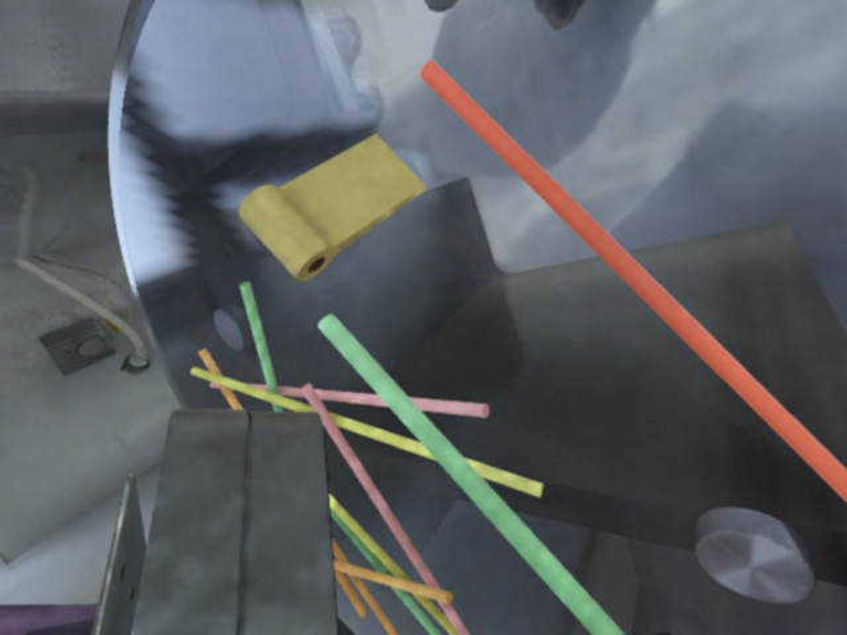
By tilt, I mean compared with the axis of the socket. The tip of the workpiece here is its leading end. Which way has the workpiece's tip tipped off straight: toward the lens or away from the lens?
Away from the lens, by 8°.
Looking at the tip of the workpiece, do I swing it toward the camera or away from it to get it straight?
Toward
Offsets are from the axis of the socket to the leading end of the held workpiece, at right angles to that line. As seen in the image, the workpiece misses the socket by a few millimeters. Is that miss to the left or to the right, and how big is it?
To the left, 9.5 mm
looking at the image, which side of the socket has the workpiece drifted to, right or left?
left
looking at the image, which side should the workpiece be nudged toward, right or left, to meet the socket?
right
